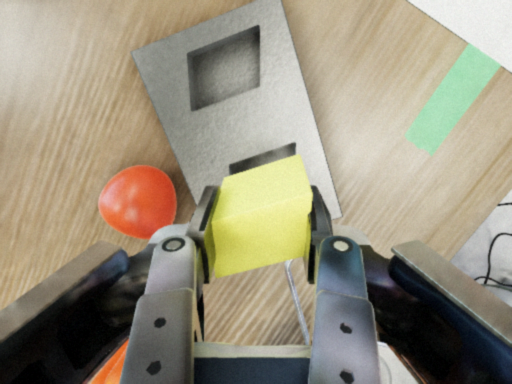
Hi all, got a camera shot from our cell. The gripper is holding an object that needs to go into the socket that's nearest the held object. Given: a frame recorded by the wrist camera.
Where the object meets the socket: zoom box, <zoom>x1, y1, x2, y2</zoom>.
<zoom>190, 110, 350, 270</zoom>
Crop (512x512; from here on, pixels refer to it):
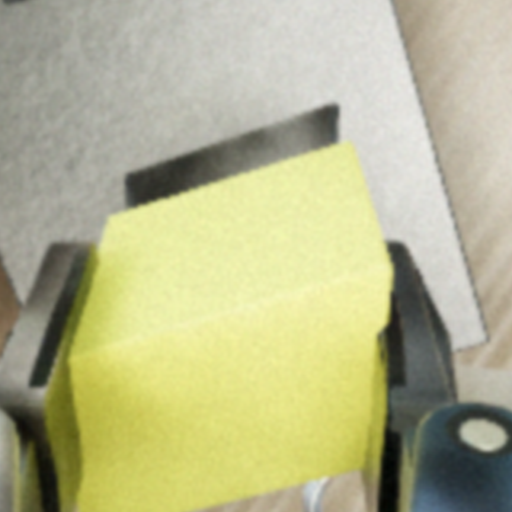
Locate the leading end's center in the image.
(227, 260)
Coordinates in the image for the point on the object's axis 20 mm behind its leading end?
(225, 326)
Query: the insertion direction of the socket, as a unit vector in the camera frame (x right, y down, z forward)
[0.02, -0.28, 0.96]
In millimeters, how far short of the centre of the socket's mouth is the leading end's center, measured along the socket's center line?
Can't tell exactly when looking along the axis: about 19 to 37 mm. A look from the side would settle it.
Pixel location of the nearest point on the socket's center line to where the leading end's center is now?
(230, 258)
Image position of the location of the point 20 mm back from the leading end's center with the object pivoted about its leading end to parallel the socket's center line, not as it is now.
(227, 300)
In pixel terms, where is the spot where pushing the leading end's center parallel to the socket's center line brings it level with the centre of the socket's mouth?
(228, 221)
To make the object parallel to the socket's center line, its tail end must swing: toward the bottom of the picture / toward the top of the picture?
up
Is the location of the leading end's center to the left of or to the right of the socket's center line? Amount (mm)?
0.5 mm left
